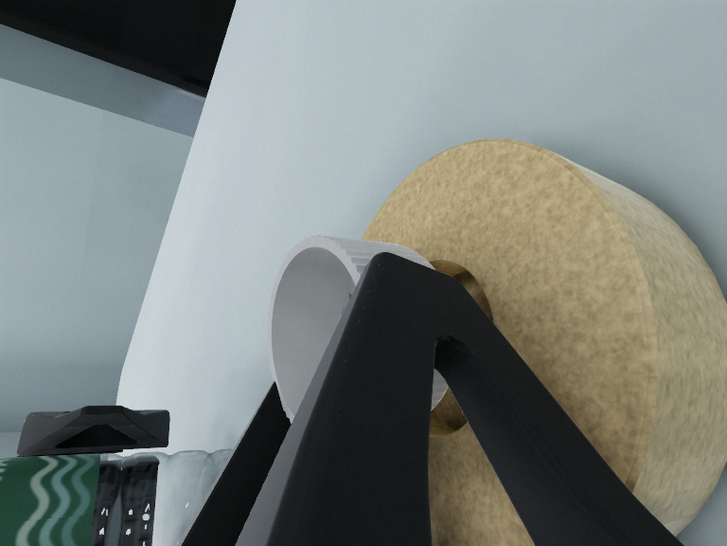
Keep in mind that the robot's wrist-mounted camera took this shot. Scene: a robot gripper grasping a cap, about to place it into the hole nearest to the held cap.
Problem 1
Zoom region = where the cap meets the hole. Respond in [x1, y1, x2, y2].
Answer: [220, 130, 580, 490]
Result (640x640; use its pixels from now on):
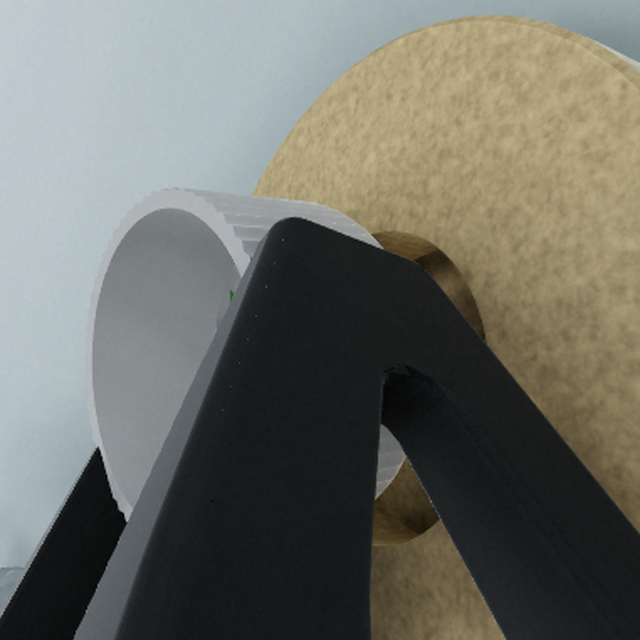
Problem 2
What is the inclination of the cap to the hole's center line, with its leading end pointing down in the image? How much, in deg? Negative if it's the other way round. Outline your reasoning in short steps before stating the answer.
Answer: Leading end at [309, 359]
10 mm back along its center line: [228, 364]
If it were straight, that would be at [223, 348]
The difference has a component of 15.6 px down in the image
At about 10.89 px/mm, that's 15.6 / 10.89 = 1.4 mm
Its rear end leans asin(1.4 / 10) = 8° that way, so its leading end points up in the image
So: -8
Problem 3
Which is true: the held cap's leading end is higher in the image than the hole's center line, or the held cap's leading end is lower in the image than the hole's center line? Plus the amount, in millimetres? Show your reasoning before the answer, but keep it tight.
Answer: Leading end at [309, 359], hole at [370, 382]
Gap along the axis ≈ 8.2 mm
Pushed straight in, it lands at [373, 366]
Its miss has a component of 15.5 px up in the image
Scale that way ≈ 9.6 px/mm
Offset = 15.5 / 9.6 = 1.6 mm
So: higher, 1.6 mm
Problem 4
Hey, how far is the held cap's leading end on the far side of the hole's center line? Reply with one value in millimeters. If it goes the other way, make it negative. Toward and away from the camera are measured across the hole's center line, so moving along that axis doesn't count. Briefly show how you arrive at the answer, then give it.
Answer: Leading end at [309, 359], hole at [370, 382]
Gap along the axis ≈ 8.2 mm
Pushed straight in, it lands at [373, 366]
Its miss has a component of 1.6 px toward the camera
Scale that way ≈ 6.17 px/mm
Offset = 1.6 / 6.17 = 0.3 mm
So: -0.3
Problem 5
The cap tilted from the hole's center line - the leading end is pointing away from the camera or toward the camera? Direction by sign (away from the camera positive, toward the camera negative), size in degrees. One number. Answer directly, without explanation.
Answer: 6
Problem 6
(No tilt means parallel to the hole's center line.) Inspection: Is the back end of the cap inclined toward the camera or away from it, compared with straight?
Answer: The back end is inclined 6° toward the camera.
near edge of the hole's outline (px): [489, 397]
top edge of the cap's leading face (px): [309, 205]
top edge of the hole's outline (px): [383, 231]
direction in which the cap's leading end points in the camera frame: [0.80, 0.03, 0.60]
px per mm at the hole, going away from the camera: 6.2
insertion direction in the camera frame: [0.85, 0.17, 0.50]
